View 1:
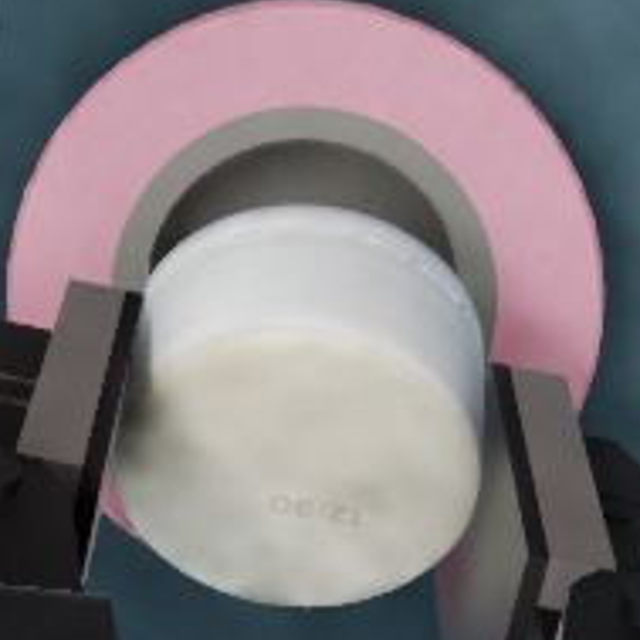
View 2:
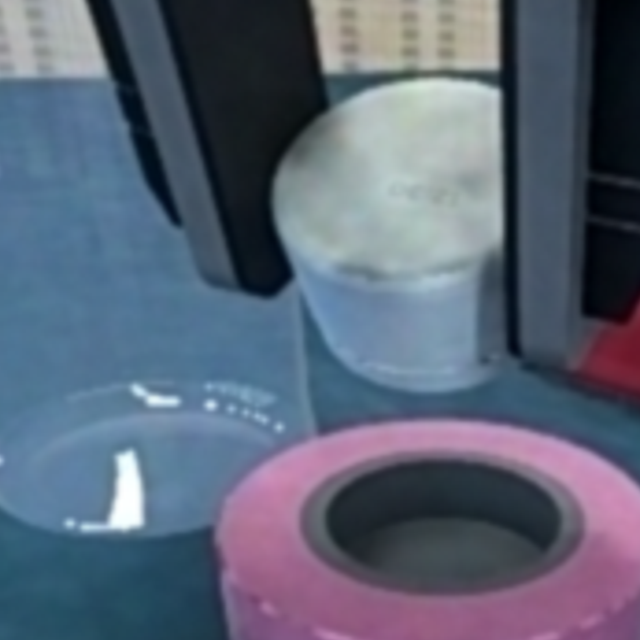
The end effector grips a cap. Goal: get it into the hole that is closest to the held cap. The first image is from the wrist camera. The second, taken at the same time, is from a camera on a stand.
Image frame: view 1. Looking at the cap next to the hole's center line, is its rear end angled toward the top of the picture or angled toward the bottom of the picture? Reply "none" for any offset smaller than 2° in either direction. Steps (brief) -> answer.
Leading end at (306, 345)
10 mm back along its center line: (300, 417)
If it were straight, that would be at (307, 365)
The difference has a component of 55.6 px toward the bottom of the picture
At about 11.48 px/mm, that's 55.6 / 11.48 = 4.8 mm
Its rear end leans asin(4.8 / 10) = 29° that way, so its leading end points toward the top of the picture
So: down
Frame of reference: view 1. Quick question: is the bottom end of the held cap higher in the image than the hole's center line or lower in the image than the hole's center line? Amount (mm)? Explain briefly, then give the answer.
Leading end at (306, 345), hole at (303, 298)
Gap along the axis ≈ 31.4 mm
Pushed straight in, it lands at (301, 294)
Its miss has a component of 4.5 px toward the top of the picture
Scale that way ≈ 9.55 px/mm
Offset = 4.5 / 9.55 = 0.5 mm
So: higher, 0.5 mm
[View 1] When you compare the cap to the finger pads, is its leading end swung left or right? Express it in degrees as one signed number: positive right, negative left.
0
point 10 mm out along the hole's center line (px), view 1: (304, 313)
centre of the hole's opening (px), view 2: (444, 514)
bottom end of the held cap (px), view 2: (444, 290)
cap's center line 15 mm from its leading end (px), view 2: (420, 190)
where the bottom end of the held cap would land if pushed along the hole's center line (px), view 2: (444, 512)
